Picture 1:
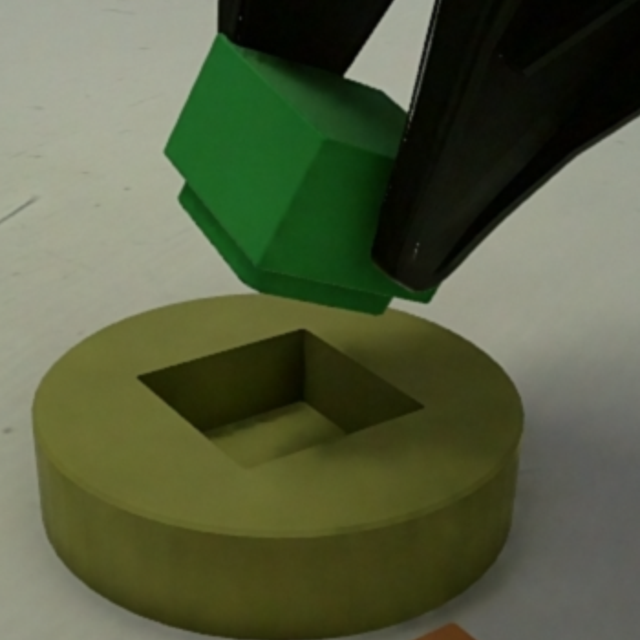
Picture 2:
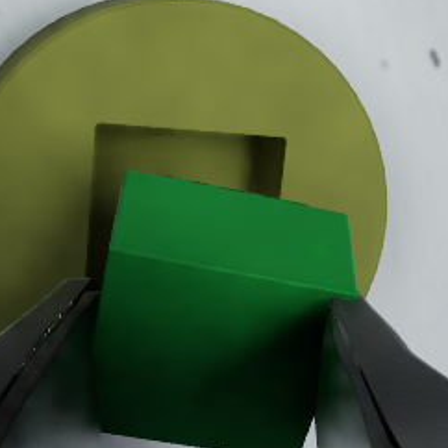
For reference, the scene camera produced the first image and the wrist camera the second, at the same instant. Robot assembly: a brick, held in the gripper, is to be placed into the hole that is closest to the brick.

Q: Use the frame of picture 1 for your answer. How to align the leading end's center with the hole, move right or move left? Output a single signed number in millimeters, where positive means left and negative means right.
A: 0.1
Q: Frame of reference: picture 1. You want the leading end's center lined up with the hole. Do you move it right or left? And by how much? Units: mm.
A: Left, 0.1 mm
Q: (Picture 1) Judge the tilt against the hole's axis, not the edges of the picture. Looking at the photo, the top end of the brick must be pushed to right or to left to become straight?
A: left
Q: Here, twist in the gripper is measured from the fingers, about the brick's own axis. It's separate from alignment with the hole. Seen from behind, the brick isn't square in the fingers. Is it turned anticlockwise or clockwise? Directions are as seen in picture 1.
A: clockwise
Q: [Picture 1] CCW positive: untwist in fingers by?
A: +13°
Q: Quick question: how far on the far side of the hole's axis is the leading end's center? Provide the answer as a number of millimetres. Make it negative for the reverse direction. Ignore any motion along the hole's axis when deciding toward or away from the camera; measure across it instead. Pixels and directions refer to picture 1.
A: -0.1
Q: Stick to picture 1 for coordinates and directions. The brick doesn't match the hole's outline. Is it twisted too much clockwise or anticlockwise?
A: clockwise
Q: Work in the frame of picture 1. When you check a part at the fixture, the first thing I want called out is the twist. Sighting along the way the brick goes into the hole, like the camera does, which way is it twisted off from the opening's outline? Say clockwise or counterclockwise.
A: clockwise
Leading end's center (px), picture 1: [279, 256]
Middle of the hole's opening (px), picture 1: [277, 391]
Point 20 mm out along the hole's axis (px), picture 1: [278, 273]
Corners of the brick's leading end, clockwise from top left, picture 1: [169, 193], [306, 227], [391, 320], [247, 291]
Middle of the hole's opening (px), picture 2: [185, 225]
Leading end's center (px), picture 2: [217, 260]
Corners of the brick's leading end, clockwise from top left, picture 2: [144, 169], [324, 206], [281, 340], [117, 311]
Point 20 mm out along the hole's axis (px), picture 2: [214, 255]
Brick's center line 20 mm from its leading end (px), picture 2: [212, 346]
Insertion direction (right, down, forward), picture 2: [-0.34, -0.29, 0.90]
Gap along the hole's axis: 22.7 mm
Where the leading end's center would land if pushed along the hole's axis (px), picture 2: [184, 225]
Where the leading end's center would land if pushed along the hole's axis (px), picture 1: [278, 392]
